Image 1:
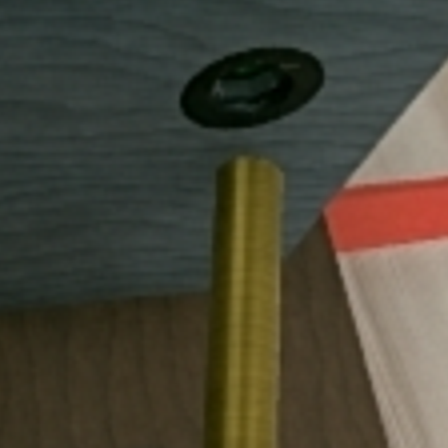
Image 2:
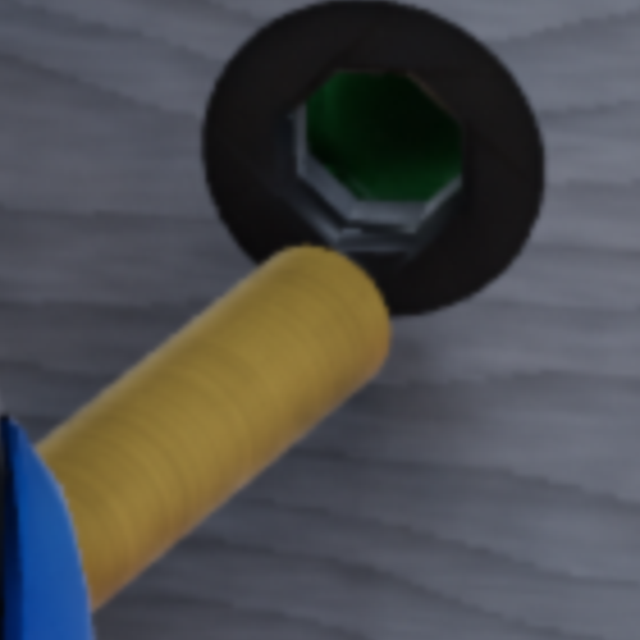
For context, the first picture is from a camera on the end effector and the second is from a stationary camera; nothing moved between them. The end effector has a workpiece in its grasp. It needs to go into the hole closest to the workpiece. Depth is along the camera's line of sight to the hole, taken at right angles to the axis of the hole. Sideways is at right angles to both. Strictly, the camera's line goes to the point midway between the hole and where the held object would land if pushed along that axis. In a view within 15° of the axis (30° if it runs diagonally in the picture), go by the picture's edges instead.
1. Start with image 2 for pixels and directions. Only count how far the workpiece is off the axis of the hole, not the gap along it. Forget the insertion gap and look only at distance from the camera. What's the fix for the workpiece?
Move it toward the camera.
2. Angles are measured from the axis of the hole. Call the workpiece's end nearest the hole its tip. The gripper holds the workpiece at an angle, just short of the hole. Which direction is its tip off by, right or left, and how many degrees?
Right, 14 degrees
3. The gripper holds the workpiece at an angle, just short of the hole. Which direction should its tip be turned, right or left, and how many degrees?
Left, 14 degrees
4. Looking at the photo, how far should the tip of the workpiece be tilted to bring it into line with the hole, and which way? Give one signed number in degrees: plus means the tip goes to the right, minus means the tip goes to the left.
-14°
